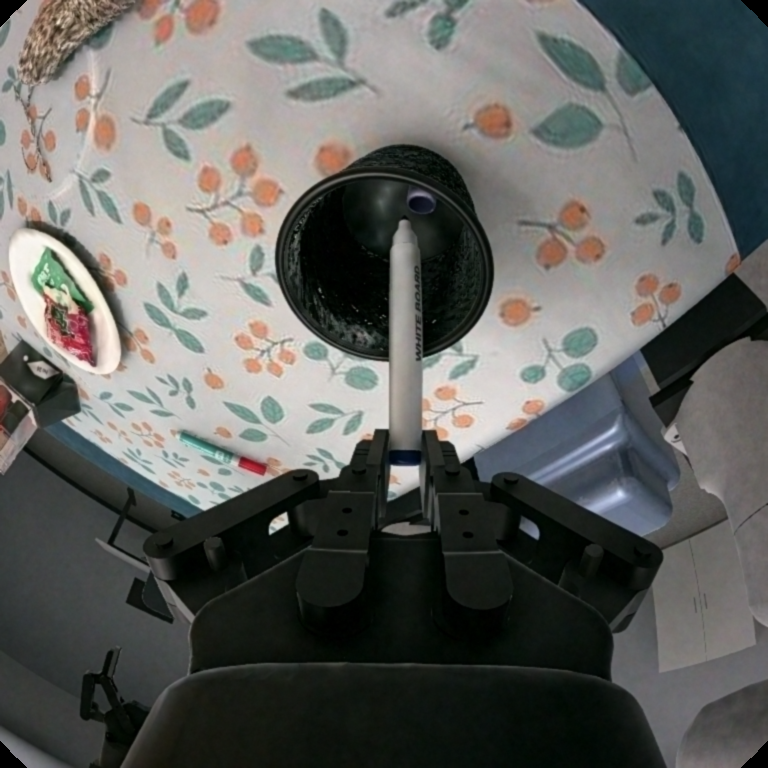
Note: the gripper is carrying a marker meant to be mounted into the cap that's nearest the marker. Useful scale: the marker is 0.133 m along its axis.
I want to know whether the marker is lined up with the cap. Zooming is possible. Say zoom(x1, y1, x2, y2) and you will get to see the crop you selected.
zoom(340, 170, 450, 280)
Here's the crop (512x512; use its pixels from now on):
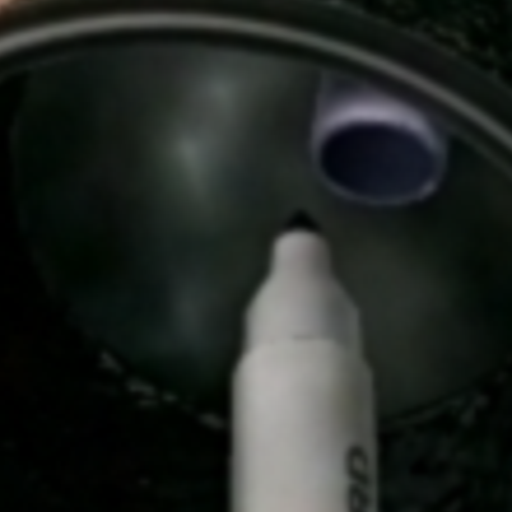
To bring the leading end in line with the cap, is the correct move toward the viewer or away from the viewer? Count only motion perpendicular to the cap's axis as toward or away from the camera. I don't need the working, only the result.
Toward
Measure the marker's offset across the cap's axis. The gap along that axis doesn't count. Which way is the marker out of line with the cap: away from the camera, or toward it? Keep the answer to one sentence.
It is out of line away from the camera.
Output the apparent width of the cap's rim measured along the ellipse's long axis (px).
116
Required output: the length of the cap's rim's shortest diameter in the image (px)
73
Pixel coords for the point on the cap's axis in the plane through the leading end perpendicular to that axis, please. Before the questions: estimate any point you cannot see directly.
(374,182)
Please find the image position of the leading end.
(300,214)
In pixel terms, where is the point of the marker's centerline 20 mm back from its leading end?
(302,338)
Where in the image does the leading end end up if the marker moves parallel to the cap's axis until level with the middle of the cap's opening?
(303,194)
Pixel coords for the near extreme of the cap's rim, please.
(383,125)
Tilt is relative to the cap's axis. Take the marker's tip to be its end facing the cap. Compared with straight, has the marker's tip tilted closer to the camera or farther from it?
Farther from the camera.
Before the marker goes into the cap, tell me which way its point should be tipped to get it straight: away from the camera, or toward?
Toward
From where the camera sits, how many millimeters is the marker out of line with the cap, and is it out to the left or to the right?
8.0 mm, to the left
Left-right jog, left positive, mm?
-8.0 mm
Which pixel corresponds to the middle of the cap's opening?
(376,162)
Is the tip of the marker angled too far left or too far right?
Too far left
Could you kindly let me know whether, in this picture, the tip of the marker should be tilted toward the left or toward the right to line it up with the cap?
The tip should be tilted toward the right.
